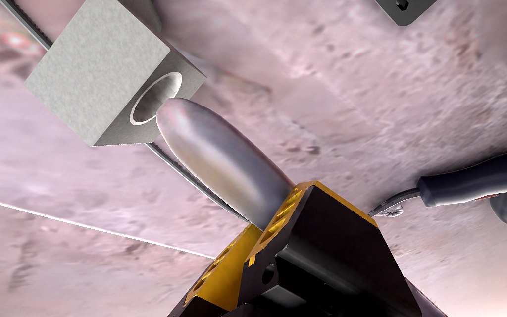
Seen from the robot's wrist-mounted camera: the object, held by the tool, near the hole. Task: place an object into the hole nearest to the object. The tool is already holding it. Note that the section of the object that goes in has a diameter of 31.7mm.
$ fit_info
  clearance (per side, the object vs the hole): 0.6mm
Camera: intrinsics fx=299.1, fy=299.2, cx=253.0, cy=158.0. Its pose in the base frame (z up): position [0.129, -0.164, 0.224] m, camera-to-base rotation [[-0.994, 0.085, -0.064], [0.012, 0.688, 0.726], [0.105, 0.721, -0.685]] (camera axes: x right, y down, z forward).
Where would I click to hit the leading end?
(164, 106)
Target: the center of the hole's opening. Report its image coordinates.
(157, 99)
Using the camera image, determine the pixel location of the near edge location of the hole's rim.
(147, 90)
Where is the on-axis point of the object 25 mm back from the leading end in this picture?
(201, 139)
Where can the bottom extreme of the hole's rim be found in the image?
(135, 121)
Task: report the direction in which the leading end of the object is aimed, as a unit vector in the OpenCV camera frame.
[-0.74, -0.67, -0.12]
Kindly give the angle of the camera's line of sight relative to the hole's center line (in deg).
69
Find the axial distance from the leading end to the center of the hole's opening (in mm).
9
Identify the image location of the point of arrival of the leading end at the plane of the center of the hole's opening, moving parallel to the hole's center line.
(151, 94)
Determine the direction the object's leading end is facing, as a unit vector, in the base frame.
[0.68, -0.55, -0.48]
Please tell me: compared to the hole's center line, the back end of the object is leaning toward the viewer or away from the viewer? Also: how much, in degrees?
7 degrees away
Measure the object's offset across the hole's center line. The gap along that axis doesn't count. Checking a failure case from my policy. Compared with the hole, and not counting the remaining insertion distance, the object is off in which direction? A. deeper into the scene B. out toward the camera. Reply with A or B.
B
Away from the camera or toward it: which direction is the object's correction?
Away from the camera.
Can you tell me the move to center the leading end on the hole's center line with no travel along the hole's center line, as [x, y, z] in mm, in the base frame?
[-0.3, 7.3, -6.3]
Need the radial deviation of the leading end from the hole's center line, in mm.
10
